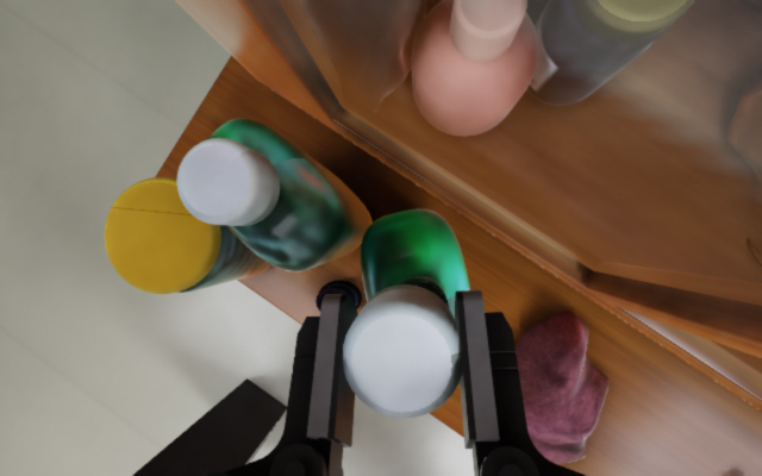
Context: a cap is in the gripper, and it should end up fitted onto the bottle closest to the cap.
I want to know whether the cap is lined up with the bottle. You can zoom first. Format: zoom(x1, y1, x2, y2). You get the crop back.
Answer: zoom(320, 260, 490, 430)
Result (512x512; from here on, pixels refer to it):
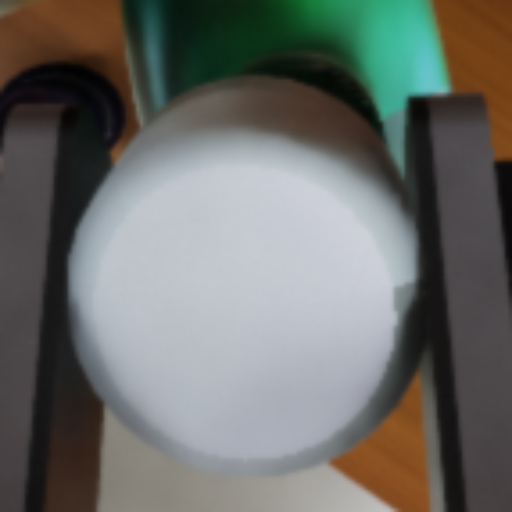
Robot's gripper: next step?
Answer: Tilt the cap's rear end 4 deg up in the image, pivoting on its leading end. Move the cap 4 mm right and 2 mm up in the image. Then guide it straight on.
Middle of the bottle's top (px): [294, 171]
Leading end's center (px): [257, 227]
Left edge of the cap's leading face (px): [105, 223]
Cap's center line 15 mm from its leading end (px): [249, 277]
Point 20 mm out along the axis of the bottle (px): [294, 210]
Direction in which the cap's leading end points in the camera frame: [0.11, -0.07, 0.99]
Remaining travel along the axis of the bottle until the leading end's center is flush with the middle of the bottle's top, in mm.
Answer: Unclear from nearly end-on: about 5 to 22 mm. A look from the side would settle it.
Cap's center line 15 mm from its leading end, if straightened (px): [252, 266]
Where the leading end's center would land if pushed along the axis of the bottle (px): [261, 192]
